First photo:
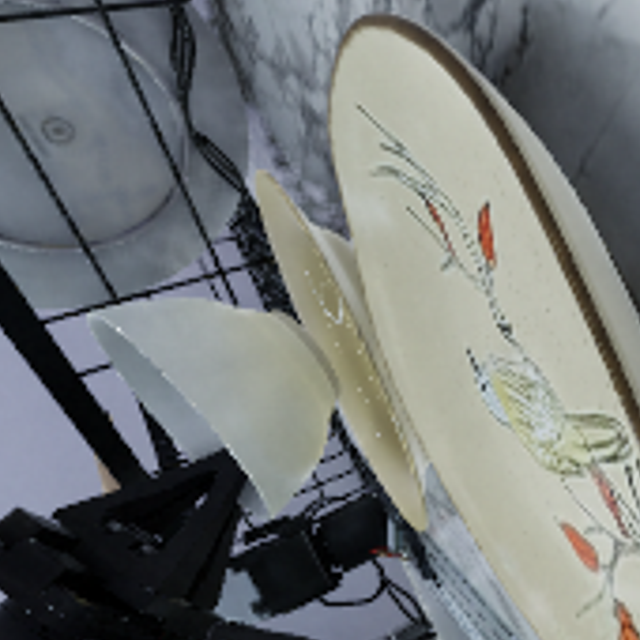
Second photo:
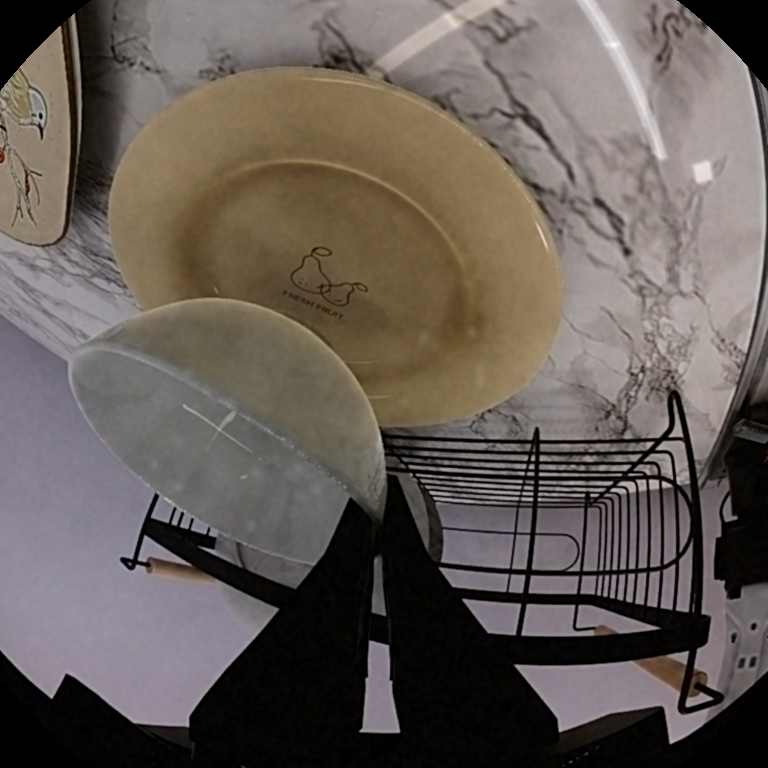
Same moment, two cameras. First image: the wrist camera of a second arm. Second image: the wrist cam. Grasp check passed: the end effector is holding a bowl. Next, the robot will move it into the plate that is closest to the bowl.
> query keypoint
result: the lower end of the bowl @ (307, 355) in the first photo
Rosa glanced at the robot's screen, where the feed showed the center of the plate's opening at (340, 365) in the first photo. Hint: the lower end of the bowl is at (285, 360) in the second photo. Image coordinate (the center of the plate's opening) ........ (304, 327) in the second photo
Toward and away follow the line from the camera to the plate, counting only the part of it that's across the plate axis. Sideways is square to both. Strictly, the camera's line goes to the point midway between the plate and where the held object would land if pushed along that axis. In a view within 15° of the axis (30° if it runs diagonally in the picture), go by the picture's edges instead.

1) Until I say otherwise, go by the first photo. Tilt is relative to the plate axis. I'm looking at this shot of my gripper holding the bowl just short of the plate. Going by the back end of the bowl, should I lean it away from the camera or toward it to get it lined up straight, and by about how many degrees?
Away from the camera, 12°
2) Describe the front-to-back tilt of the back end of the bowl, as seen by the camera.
Leaning toward the camera
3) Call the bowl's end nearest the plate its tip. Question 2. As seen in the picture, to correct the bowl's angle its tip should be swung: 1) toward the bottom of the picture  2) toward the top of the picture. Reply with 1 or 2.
1
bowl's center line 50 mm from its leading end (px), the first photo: (212, 407)
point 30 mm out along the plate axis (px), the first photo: (279, 385)
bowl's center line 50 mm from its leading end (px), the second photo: (227, 456)
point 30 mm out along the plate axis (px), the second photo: (279, 390)
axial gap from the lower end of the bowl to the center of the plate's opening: 12.5 mm
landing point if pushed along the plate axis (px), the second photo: (295, 337)
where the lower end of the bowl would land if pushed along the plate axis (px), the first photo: (331, 347)
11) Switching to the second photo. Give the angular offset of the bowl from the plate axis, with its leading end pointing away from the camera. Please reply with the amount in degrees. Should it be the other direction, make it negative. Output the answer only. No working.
14
